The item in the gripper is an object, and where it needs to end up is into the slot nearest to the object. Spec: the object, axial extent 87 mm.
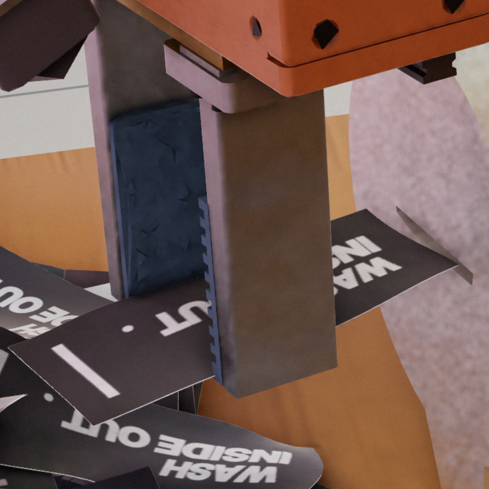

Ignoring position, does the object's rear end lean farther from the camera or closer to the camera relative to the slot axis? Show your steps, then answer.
If it were straight, the object would be seen about 71° from end-on
It's seen about 67° from end-on
Its rear end leans 71 - 67 = 4° closer to the camera, so its leading end points farther from the camera
=> Closer
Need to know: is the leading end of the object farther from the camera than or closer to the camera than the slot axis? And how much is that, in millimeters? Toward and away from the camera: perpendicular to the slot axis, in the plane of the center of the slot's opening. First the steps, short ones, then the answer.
Leading end at (415, 238), slot at (434, 246)
Gap along the axis ≈ 1.7 mm
Pushed straight in, it lands at (422, 236)
Its miss has a component of 8.7 px farther from the camera
Scale that way ≈ 1.55 px/mm
Offset = 8.7 / 1.55 = 5.6 mm
=> Farther, 5.6 mm
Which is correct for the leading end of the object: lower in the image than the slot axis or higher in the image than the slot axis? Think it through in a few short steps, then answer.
Leading end at (415, 238), slot at (434, 246)
Gap along the axis ≈ 1.7 mm
Pushed straight in, it lands at (422, 236)
Its miss has a component of 12.0 px up in the image
Scale that way ≈ 4.74 px/mm
Offset = 12.0 / 4.74 = 2.5 mm
=> Higher
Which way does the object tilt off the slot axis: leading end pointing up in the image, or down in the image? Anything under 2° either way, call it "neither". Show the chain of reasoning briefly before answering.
Leading end at (415, 238)
50 mm back along its center line: (209, 322)
If it were straight, that would be at (194, 293)
The difference has a component of 31.2 px down in the image
At about 4.84 px/mm, that's 31.2 / 4.84 = 6.4 mm
Its rear end leans asin(6.4 / 50) = 7° that way, so its leading end points up in the image
=> Up
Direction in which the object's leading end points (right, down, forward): [0.86, -0.33, 0.38]
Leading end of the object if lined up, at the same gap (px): (426, 248)
